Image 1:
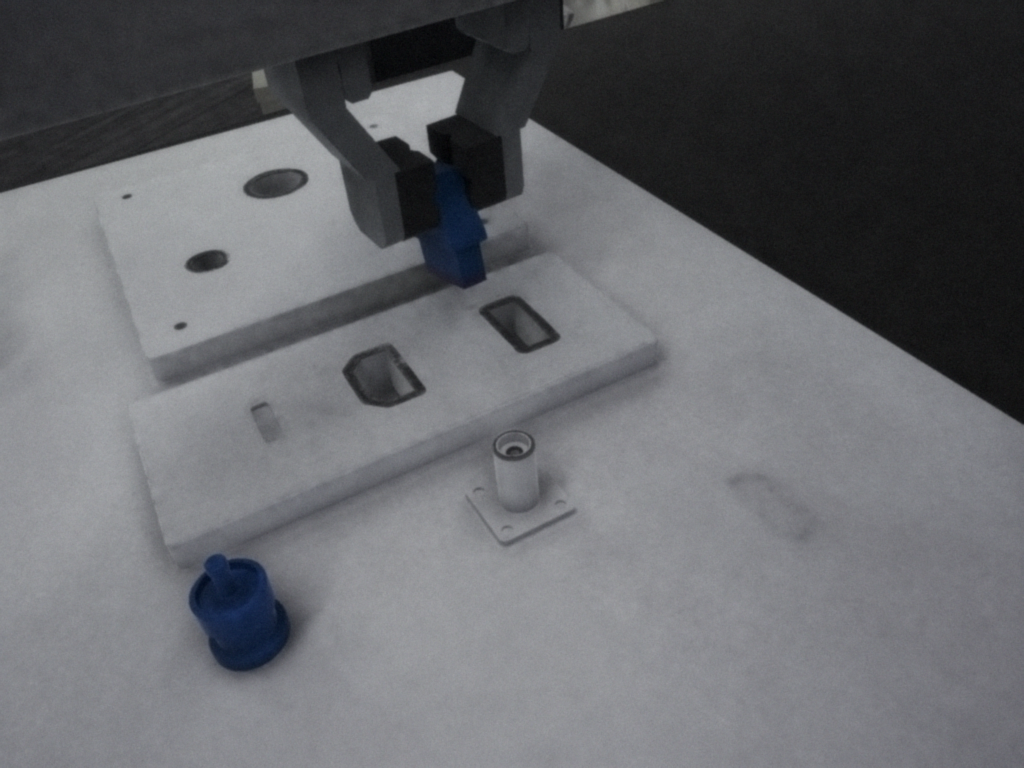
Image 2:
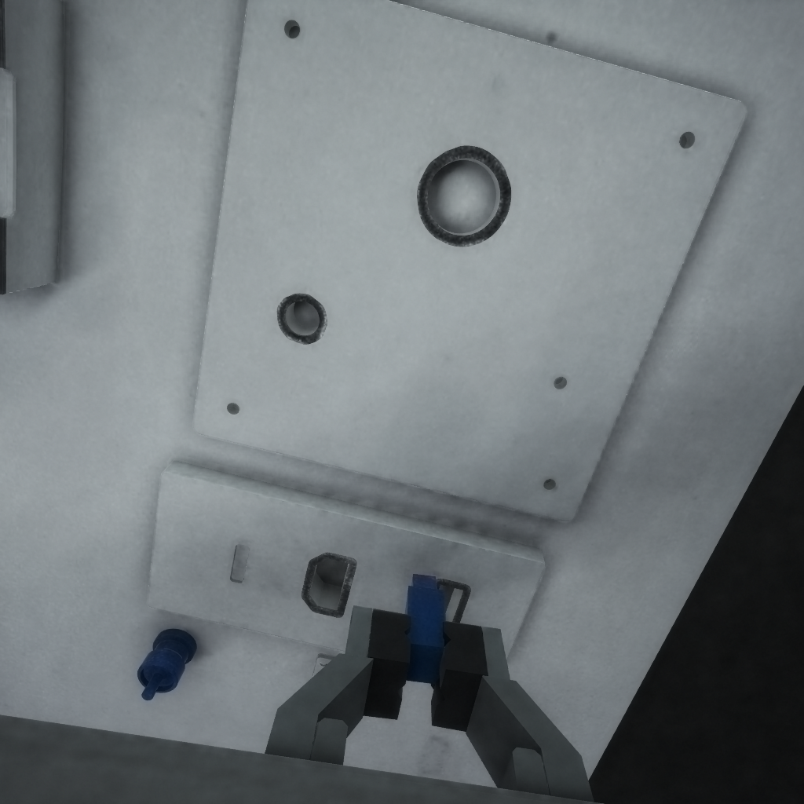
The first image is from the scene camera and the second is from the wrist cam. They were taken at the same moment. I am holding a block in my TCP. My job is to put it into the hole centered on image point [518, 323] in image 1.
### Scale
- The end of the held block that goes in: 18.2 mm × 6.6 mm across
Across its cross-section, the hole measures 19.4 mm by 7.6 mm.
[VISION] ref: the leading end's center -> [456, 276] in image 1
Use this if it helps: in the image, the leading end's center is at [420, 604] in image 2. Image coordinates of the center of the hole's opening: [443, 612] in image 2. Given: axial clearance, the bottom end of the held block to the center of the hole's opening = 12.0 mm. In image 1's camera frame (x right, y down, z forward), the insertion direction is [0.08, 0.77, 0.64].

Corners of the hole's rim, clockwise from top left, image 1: [487, 310], [512, 300], [552, 336], [524, 347]
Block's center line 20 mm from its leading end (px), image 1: [438, 197]
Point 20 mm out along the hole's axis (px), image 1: [512, 253]
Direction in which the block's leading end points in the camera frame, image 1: [0.18, 0.85, 0.50]
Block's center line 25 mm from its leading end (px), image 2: [422, 660]
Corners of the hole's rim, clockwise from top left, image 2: [439, 584], [463, 590], [447, 638], [423, 633]
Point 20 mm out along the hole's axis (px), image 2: [445, 662]
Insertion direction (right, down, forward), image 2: [0.04, -0.35, 0.93]
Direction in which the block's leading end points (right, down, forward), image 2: [0.01, -0.18, 0.98]
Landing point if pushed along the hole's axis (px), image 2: [420, 576]
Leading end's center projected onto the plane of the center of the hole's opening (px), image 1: [462, 316]
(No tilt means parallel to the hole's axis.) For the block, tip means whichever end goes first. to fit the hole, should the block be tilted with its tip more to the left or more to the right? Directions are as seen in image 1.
left
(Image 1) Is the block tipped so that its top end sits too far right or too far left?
left
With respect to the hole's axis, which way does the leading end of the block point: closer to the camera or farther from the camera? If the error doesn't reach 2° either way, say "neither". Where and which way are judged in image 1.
Closer
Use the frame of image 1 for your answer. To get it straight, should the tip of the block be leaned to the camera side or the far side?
Lean it 10° to the far side.
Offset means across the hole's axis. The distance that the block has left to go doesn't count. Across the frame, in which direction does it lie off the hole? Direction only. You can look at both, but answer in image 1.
left
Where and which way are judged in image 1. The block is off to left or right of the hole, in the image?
Left
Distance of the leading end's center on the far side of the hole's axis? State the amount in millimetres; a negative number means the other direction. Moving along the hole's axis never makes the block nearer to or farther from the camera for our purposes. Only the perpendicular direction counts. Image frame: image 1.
+6
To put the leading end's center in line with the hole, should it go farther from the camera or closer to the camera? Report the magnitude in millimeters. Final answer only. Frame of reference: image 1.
Closer, 6 mm
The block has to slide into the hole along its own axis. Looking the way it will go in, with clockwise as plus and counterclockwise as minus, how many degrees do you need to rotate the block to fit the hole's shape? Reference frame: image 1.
+7°
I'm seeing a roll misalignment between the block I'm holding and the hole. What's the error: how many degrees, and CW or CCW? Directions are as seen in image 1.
7° CCW
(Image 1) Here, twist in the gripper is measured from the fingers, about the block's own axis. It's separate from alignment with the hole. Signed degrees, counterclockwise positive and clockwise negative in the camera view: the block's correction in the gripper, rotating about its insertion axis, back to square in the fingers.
-2°
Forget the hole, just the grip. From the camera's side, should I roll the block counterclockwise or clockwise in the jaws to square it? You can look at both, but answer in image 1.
clockwise
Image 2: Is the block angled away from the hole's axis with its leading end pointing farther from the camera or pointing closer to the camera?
Farther
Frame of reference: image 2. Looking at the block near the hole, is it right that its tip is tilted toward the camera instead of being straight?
No
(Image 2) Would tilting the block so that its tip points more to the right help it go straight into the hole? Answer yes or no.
yes
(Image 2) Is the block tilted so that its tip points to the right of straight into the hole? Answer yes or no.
no
